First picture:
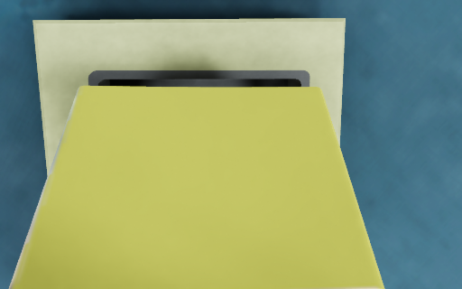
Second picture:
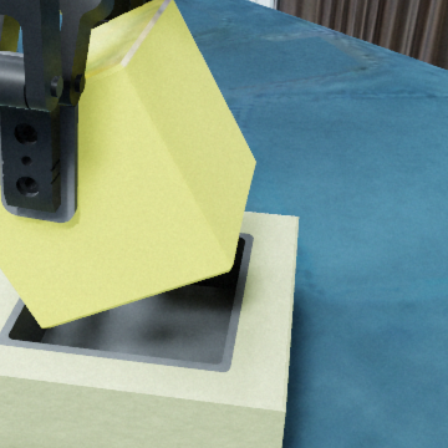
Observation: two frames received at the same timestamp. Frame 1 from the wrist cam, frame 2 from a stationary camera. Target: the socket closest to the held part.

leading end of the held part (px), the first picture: (201, 169)
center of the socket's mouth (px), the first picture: (202, 175)
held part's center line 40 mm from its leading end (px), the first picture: (202, 270)
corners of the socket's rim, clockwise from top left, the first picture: (97, 79), (301, 76), (296, 260), (109, 267)
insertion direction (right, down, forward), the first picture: [-0.07, -0.23, 0.97]
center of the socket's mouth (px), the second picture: (137, 283)
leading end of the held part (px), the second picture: (158, 242)
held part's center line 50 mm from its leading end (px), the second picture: (87, 120)
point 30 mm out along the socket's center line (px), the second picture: (135, 213)
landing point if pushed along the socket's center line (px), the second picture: (158, 284)
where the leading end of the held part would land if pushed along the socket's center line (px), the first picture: (200, 155)

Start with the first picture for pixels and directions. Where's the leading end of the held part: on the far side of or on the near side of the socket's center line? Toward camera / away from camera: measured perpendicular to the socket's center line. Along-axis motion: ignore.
near side

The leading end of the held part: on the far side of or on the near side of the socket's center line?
near side

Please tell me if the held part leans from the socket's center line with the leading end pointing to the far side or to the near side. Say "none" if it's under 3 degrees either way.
near side

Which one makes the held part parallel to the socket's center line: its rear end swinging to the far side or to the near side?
near side

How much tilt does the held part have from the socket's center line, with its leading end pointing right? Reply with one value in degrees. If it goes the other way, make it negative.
2.2

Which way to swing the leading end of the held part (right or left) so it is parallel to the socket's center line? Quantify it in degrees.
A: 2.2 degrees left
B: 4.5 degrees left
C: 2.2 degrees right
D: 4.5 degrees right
A
